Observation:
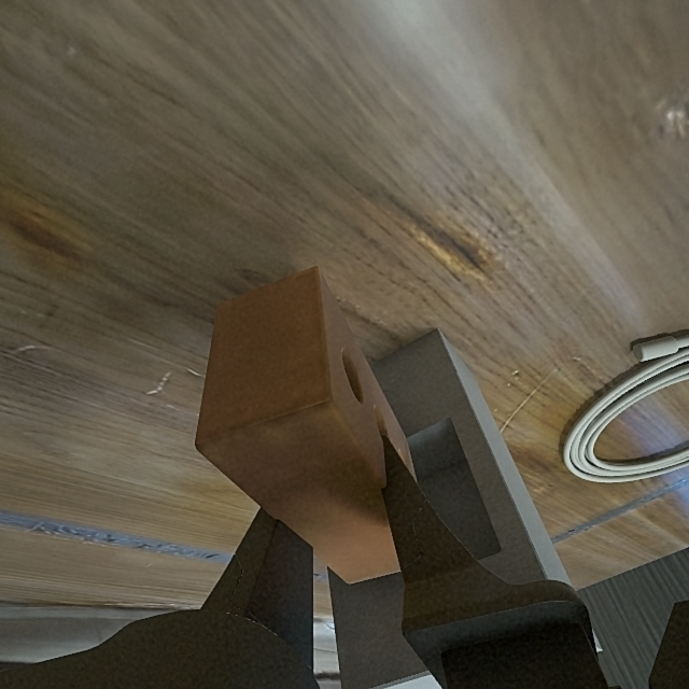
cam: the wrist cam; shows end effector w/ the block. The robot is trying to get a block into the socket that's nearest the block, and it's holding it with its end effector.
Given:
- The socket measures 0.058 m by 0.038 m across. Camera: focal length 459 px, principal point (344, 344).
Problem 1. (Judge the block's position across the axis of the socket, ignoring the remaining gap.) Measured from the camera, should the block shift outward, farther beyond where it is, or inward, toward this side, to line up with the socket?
Inward

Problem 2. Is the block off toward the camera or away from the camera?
away from the camera

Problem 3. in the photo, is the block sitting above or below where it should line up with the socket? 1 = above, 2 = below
2

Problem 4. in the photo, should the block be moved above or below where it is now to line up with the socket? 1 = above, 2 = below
1

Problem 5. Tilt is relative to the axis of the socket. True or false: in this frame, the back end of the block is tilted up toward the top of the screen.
True

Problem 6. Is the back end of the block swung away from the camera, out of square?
No

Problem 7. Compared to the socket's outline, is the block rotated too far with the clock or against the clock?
with

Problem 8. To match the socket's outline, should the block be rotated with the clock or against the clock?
against
